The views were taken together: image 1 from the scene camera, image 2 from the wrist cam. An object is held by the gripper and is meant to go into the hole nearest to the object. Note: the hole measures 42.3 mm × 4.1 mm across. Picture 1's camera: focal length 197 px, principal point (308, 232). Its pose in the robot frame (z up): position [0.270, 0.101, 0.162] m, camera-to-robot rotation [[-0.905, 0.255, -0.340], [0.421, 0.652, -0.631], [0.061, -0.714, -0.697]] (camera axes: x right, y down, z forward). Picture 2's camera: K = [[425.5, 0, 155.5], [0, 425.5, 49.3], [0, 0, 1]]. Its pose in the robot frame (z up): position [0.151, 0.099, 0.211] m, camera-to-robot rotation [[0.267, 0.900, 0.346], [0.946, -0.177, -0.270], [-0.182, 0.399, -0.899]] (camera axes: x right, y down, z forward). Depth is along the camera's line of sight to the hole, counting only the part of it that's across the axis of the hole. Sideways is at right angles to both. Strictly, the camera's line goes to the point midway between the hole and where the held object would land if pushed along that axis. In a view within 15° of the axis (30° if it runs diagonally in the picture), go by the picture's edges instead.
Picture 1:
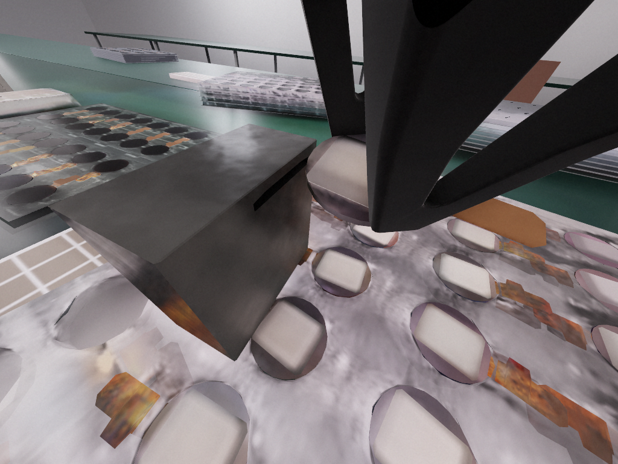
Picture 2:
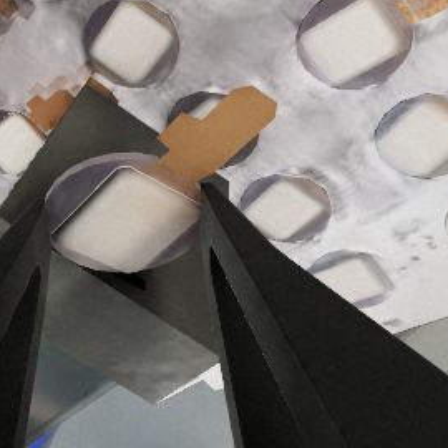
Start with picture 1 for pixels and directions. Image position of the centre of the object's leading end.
(312, 153)
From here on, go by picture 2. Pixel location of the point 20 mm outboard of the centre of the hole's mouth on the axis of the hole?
(123, 216)
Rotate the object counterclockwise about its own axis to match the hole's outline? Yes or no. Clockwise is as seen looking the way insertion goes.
no
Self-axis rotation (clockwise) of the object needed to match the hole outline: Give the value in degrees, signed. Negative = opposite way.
14
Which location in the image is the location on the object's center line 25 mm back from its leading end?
(134, 209)
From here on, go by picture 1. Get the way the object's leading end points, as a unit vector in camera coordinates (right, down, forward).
[-0.88, -0.40, 0.26]
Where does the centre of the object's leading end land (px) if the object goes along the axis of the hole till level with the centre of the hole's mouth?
(290, 147)
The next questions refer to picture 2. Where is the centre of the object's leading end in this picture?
(81, 261)
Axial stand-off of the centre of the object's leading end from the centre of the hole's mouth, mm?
9 mm
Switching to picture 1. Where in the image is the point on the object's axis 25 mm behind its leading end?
(380, 175)
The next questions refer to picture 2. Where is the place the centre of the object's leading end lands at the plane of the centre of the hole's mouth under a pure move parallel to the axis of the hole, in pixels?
(65, 277)
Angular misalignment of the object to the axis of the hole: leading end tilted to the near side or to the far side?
near side
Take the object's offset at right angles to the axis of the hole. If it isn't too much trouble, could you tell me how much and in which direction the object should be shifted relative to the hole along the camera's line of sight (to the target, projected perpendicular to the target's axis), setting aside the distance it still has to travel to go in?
12 mm away from the camera
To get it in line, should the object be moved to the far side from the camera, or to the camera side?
To the far side from the camera, 12 mm.
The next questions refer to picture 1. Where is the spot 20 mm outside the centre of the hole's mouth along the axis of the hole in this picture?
(332, 192)
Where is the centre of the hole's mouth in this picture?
(286, 178)
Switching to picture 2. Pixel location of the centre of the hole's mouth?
(89, 251)
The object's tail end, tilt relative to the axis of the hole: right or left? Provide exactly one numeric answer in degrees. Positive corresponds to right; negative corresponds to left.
1
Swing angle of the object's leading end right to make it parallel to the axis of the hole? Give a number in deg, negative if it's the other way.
1
